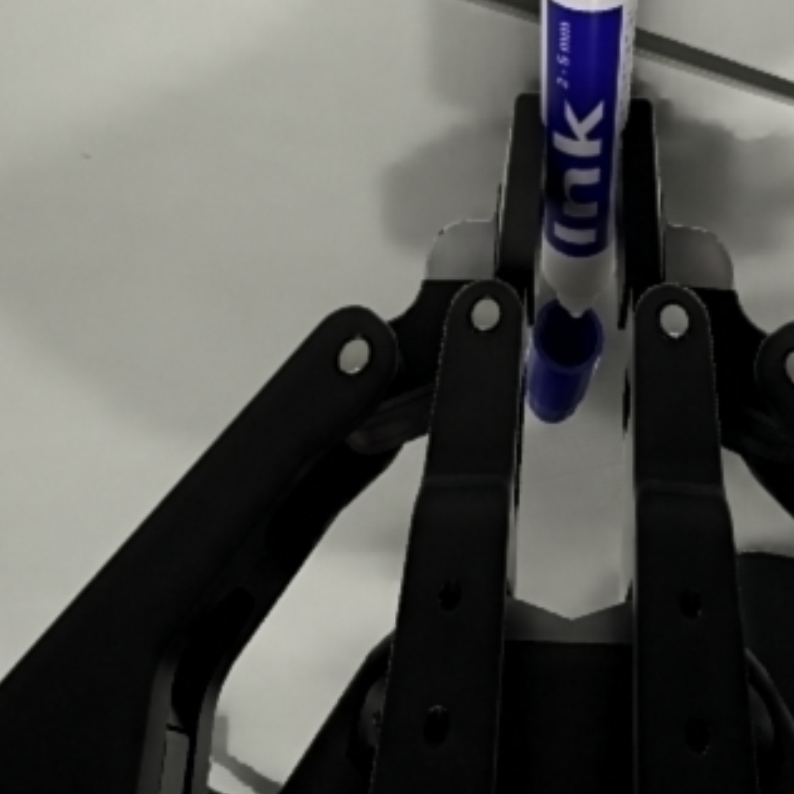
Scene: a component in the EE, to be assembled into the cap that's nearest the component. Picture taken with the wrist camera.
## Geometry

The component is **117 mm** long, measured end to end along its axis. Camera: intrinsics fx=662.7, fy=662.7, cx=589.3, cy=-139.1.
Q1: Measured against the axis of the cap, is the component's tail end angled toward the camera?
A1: Yes

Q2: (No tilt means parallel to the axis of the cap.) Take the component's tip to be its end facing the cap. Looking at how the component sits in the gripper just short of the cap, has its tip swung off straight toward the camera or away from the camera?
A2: Its tip has swung 3° away from the camera.

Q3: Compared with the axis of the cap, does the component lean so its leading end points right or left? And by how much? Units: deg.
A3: 8 degrees right
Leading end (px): (576, 308)
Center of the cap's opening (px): (568, 333)
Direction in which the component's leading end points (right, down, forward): [-0.04, 0.90, 0.42]
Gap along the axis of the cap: 10 mm
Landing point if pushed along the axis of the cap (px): (569, 334)
